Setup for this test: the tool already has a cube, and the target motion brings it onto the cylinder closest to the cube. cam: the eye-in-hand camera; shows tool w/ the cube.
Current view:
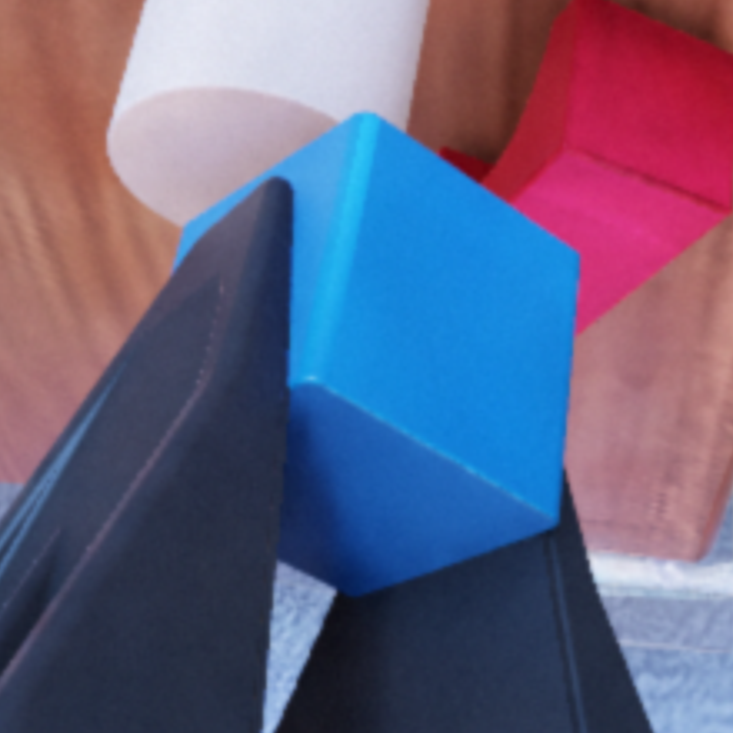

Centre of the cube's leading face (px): (380, 241)
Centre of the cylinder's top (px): (250, 175)
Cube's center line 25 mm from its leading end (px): (341, 462)
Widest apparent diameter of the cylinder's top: 292 px
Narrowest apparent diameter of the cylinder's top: 158 px
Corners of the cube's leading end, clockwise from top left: (177, 226), (365, 102), (589, 257), (393, 355)
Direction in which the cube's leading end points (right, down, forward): [0.12, -0.81, 0.57]
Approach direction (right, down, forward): [0.14, -0.85, 0.50]
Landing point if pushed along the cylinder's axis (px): (385, 212)
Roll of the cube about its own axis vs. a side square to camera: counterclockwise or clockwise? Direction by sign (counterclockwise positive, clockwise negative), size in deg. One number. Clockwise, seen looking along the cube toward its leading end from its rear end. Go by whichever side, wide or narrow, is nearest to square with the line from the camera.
-35
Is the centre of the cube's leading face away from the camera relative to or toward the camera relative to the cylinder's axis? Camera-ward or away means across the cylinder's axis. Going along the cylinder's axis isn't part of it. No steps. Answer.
Away
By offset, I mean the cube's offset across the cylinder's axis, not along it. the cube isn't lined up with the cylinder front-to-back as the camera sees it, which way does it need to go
forward, toward the camera
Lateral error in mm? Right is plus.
13.9 mm
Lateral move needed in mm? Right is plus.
-13.9 mm
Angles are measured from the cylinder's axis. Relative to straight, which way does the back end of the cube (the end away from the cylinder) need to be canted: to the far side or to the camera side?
Far side
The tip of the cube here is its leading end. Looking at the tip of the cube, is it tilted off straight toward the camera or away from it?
Away
